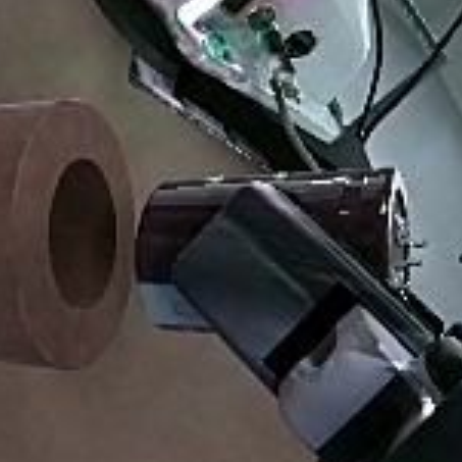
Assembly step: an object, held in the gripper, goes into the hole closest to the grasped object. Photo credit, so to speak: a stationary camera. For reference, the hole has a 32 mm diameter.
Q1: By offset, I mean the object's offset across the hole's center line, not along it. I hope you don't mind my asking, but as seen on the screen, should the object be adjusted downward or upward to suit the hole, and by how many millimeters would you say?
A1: Upward, 4.2 mm
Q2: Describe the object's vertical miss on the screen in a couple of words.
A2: Too far down
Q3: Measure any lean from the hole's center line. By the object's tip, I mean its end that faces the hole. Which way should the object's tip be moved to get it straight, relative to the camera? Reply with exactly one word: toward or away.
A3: toward
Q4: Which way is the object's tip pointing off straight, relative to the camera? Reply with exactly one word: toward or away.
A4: away
